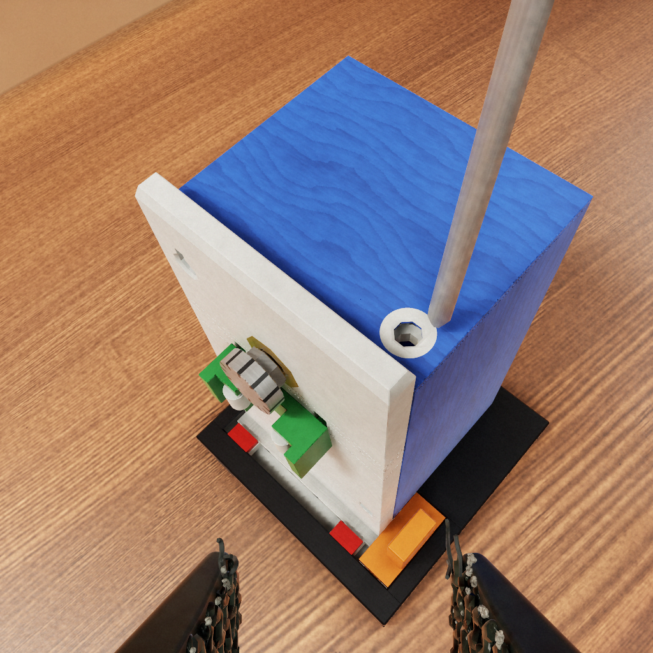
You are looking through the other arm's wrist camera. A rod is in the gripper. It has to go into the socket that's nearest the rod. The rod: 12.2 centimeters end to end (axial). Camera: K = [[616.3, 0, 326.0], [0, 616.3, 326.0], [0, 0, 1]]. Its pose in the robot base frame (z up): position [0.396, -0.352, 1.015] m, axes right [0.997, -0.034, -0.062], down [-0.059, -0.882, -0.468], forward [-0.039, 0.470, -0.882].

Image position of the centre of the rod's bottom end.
(436, 323)
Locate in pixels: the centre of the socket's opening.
(408, 332)
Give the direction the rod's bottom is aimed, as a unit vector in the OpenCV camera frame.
[-0.03, 0.58, 0.82]
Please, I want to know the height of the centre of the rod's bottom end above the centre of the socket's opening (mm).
4.9 mm
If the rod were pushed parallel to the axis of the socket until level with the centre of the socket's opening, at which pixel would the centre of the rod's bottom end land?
(435, 331)
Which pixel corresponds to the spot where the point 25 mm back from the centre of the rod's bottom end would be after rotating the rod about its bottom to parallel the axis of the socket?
(445, 280)
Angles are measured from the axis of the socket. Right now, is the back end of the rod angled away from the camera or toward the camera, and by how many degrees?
Away from the camera, 8 degrees
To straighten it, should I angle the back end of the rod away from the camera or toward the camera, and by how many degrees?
Toward the camera, 8 degrees
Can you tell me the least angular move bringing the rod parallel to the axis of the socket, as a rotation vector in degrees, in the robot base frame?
[7, -5, 0]
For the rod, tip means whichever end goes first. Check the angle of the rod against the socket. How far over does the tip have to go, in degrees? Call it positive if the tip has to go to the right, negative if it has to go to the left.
+3°
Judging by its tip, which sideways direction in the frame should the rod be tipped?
Right
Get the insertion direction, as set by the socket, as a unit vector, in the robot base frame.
[0.00, 0.00, -1.00]
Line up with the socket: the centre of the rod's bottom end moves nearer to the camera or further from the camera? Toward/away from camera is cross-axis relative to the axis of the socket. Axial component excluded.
nearer
